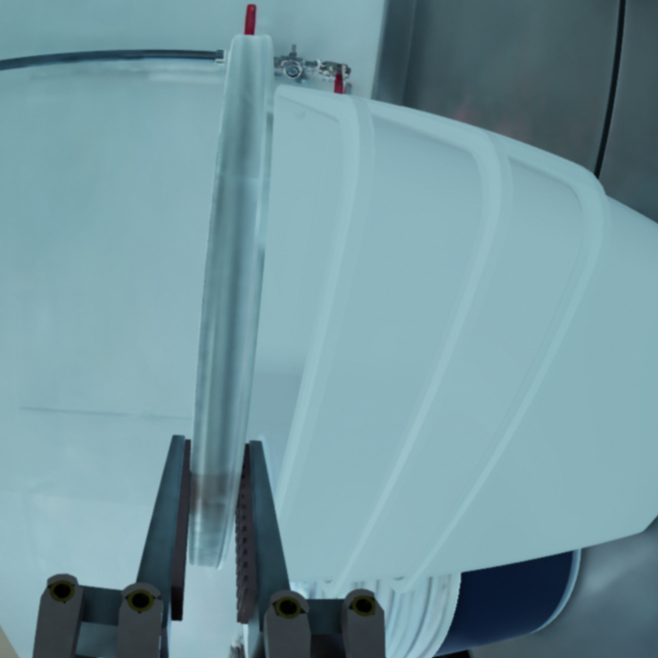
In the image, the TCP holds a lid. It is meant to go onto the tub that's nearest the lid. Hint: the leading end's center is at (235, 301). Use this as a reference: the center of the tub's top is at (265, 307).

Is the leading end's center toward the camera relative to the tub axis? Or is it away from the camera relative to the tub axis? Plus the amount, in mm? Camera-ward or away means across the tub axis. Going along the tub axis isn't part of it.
Can't tell exactly from this view: somewhere between 1 mm away and 21 mm away. A closer look or another angle would help.

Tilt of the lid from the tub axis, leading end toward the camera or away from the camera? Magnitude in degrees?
0°

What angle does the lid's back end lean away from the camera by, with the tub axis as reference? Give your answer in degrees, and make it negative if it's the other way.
0

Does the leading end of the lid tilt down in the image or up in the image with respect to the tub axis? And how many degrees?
0°
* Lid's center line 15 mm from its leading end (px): (209, 299)
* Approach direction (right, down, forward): [0.99, 0.07, 0.08]
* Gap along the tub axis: 16 mm
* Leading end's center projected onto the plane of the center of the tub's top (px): (264, 304)
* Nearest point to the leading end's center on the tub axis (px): (235, 304)
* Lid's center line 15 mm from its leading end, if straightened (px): (209, 299)
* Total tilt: 1°
